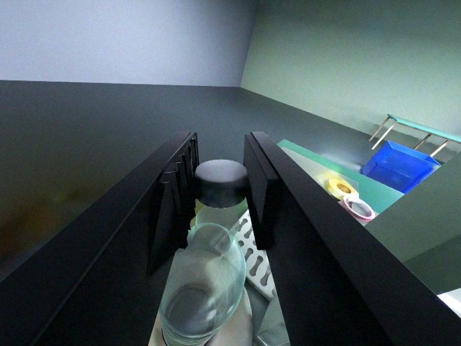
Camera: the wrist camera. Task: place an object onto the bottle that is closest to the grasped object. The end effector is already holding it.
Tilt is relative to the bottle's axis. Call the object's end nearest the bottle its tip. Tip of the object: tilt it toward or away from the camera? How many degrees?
Away, 9°
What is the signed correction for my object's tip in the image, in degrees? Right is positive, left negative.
-13°
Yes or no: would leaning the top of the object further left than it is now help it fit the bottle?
no
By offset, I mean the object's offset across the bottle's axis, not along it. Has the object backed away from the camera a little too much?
Yes
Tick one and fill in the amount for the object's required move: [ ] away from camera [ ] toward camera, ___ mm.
Toward camera, 8.5 mm
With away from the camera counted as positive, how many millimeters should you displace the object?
-8.5 mm
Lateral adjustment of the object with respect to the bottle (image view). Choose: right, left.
Right
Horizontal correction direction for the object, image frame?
right
